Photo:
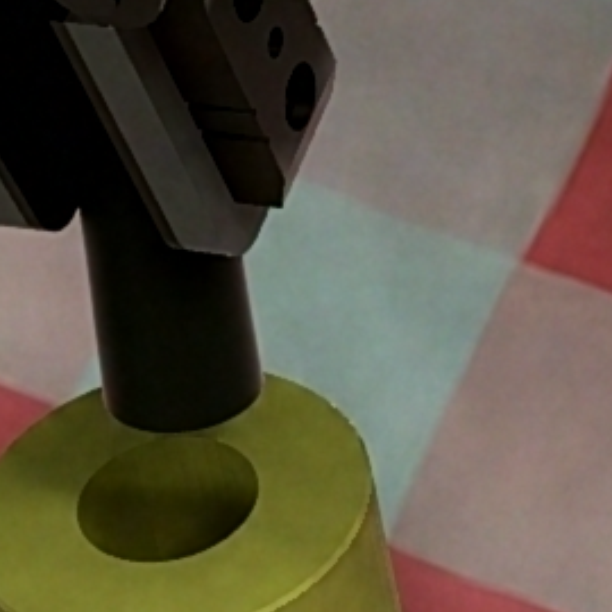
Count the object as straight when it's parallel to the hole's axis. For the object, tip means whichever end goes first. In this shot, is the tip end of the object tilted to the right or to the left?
It's tilted to the left.
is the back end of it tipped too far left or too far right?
right
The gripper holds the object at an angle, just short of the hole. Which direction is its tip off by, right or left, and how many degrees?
Left, 5 degrees
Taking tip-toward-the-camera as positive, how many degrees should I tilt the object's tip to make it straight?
-10 degrees
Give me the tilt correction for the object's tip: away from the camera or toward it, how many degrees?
Away from the camera, 10°
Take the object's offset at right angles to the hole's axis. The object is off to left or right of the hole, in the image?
Right
